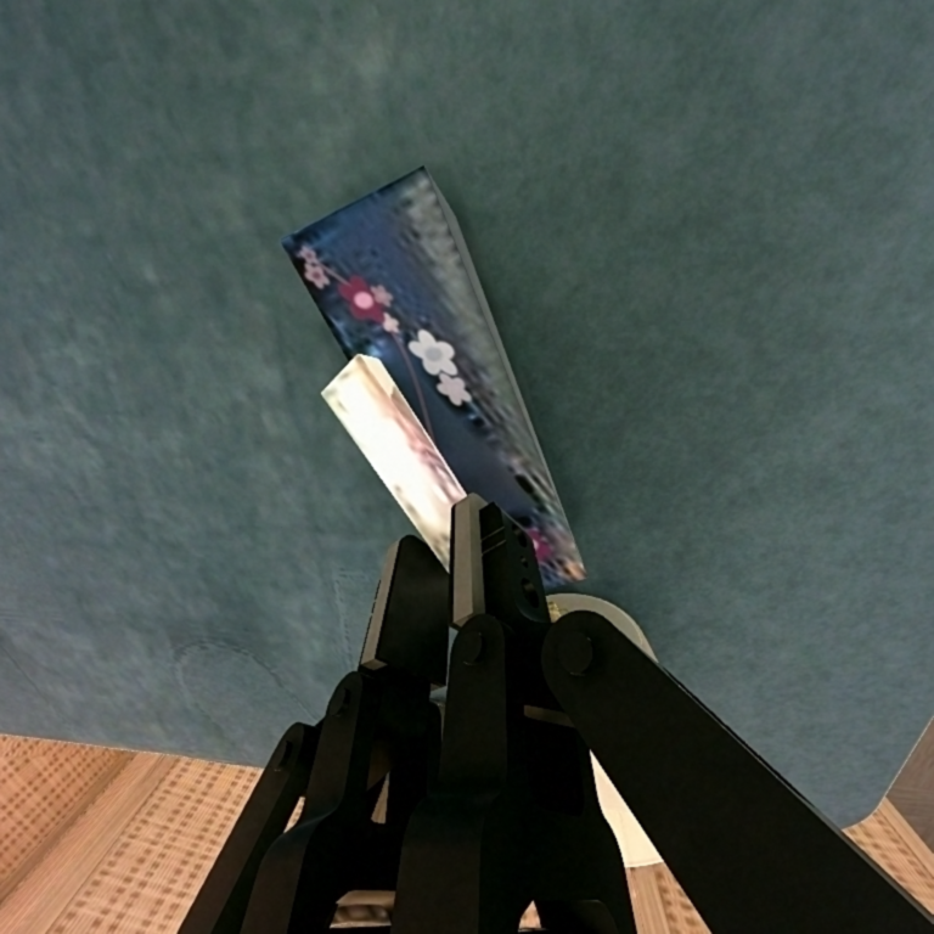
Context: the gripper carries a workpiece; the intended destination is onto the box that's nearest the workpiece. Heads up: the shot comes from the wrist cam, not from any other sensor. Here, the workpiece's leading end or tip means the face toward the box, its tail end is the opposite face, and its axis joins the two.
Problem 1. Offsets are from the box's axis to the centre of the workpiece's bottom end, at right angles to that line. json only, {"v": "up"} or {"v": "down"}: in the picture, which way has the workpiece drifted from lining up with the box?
{"v": "down"}

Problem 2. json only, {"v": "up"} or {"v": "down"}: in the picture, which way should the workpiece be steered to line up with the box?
{"v": "up"}

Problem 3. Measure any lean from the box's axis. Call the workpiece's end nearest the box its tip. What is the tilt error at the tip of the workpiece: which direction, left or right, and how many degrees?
Right, 13°

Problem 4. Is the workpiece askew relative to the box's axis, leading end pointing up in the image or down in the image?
down

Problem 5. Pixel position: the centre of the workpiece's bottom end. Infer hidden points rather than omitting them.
[421, 473]

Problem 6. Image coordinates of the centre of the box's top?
[452, 429]

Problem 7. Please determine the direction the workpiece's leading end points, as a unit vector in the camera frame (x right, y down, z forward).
[0.33, -0.22, 0.92]

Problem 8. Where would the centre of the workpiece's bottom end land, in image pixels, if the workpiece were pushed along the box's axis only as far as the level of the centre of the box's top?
[435, 452]

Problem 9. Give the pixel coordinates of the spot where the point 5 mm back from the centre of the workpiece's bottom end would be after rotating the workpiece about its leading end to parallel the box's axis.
[417, 479]
